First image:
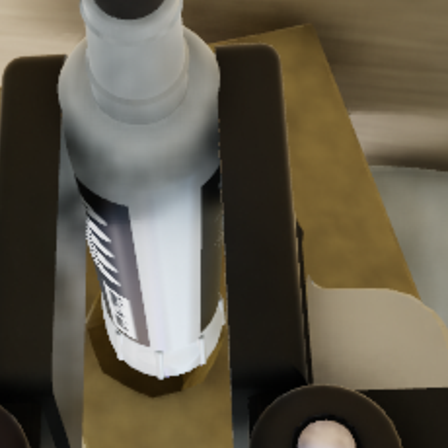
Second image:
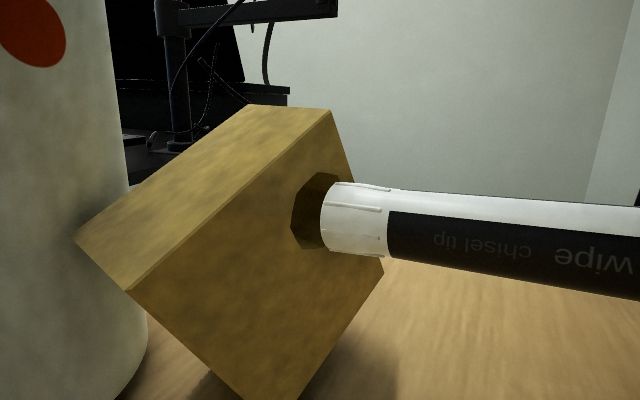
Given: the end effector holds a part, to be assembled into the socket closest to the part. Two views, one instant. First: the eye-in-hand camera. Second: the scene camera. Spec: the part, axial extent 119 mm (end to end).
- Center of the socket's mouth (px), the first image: (155, 328)
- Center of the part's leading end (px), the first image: (164, 320)
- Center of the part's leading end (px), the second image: (337, 215)
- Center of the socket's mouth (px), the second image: (320, 211)
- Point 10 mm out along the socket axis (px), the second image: (347, 220)
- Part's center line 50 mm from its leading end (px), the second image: (551, 243)
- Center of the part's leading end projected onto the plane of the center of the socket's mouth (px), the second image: (319, 210)
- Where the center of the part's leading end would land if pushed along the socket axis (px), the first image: (157, 331)
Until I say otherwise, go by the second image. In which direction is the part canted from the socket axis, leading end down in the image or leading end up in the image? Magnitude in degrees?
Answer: Down, 9°
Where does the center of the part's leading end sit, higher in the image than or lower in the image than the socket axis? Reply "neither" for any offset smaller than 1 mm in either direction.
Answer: neither
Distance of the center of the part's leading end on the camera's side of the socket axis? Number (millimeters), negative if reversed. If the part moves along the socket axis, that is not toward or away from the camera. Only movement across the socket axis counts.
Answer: 0.5
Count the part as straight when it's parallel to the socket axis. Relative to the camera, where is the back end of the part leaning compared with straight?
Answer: Away from the camera
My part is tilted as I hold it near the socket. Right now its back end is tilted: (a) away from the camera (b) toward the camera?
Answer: a
